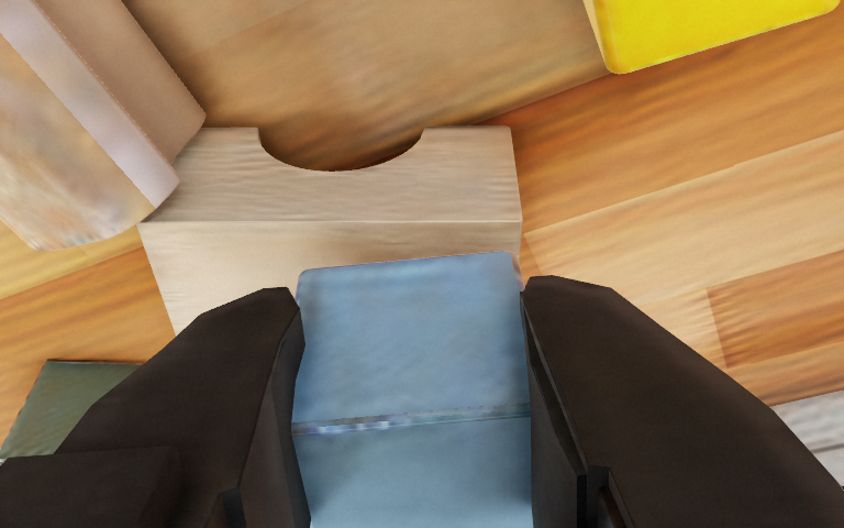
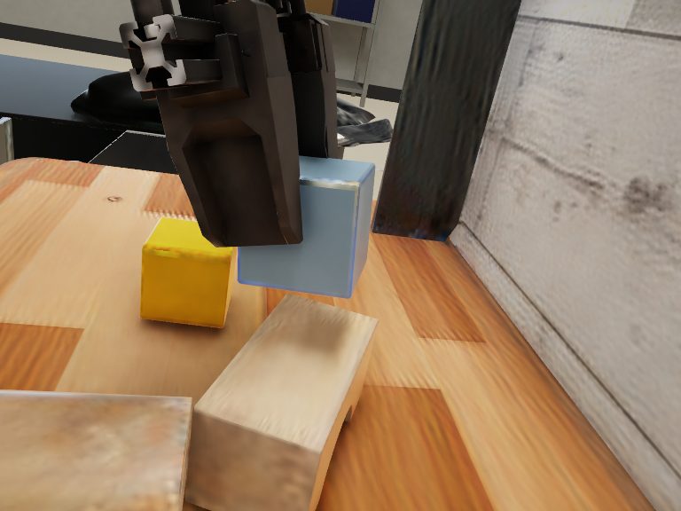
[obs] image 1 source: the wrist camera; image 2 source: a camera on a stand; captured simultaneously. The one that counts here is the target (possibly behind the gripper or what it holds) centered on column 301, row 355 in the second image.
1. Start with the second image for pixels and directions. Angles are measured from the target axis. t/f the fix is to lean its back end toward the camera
true

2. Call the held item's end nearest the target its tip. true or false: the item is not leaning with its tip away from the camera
true

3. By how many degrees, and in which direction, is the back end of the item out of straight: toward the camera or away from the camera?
5°, away from the camera

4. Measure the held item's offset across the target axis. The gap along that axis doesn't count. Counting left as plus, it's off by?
3 mm

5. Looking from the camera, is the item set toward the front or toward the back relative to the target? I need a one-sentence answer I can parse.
It is set toward the back.

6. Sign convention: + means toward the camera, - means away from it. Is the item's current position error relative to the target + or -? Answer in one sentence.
The error is -.

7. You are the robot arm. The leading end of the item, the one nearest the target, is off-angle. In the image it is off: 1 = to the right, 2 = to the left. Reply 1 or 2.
1

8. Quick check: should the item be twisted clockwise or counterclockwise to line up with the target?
clockwise

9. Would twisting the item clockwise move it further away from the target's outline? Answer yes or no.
No

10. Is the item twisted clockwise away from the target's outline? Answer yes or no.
No
